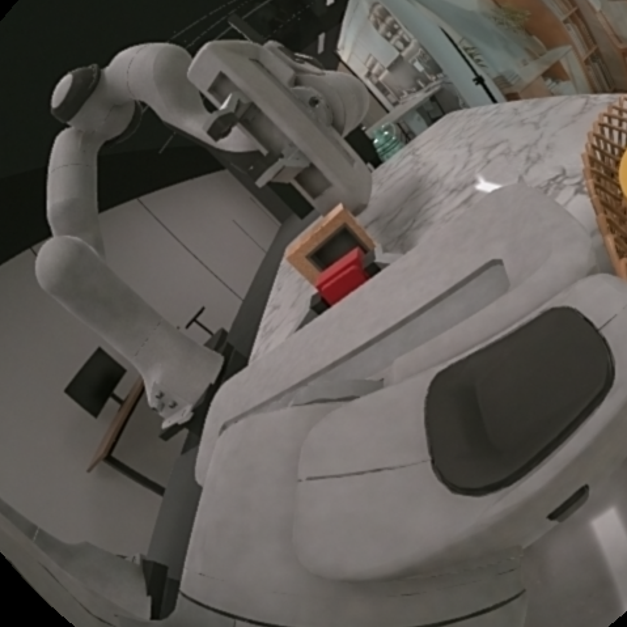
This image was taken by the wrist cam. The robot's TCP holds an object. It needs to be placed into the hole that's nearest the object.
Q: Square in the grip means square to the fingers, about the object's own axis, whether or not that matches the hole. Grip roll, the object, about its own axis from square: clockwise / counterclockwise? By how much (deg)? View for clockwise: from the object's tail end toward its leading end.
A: clockwise, 2 deg
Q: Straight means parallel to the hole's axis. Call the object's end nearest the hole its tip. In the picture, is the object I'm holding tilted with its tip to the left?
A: No
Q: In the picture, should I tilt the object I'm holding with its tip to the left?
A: Yes
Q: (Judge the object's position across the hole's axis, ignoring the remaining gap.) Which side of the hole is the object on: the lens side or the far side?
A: the far side
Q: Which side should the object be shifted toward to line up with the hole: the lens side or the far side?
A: the lens side
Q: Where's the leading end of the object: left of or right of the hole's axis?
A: right
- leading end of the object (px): (354, 279)
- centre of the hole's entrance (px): (342, 258)
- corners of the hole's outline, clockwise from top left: (309, 257), (344, 226), (375, 260), (340, 288)
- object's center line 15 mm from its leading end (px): (352, 289)
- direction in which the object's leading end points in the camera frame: [0.10, -0.44, 0.89]
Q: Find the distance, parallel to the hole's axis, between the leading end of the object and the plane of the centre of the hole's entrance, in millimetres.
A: Hard to tell from this far: roughly 23 to 46 mm. A closer look would help.
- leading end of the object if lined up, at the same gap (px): (345, 274)
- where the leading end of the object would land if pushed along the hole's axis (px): (350, 262)
